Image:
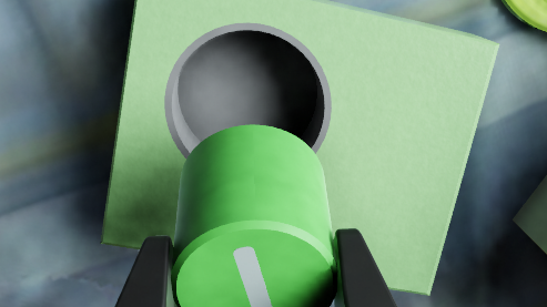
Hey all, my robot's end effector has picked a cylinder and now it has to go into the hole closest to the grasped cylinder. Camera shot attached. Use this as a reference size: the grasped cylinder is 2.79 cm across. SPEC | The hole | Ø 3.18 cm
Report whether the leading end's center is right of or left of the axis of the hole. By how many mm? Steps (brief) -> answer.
Leading end at (253, 182), hole at (249, 107)
Gap along the axis ≈ 15.9 mm
Pushed straight in, it lands at (251, 162)
Its miss has a component of 0.3 px right
Scale that way ≈ 4.74 px/mm
Offset = 0.3 / 4.74 = 0.1 mm
Final answer: 0.1 mm right

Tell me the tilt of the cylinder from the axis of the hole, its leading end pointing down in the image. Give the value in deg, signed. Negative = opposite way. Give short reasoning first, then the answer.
Leading end at (253, 182)
30 mm back along its center line: (255, 289)
If it were straight, that would be at (256, 235)
The difference has a component of 57.8 px down in the image
At about 5.66 px/mm, that's 57.8 / 5.66 = 10.2 mm
Its back end leans asin(10.2 / 30) = 20° that way, so its leading end points up in the image
Final answer: -20

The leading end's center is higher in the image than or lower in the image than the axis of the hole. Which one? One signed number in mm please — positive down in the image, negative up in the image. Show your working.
Leading end at (253, 182), hole at (249, 107)
Gap along the axis ≈ 15.9 mm
Pushed straight in, it lands at (251, 162)
Its miss has a component of 54.5 px down in the image
Scale that way ≈ 4.6 px/mm
Offset = 54.5 / 4.6 = 11.8 mm
Final answer: 11.8
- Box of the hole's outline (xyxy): [171, 30, 324, 179]
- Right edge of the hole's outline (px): (324, 105)
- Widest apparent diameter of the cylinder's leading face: 144 px
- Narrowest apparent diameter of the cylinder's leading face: 115 px
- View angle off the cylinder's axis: 36°
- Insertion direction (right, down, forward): [-0.14, -0.32, 0.94]
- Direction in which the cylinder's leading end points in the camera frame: [-0.11, -0.62, 0.77]
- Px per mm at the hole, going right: 4.8
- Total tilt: 20°
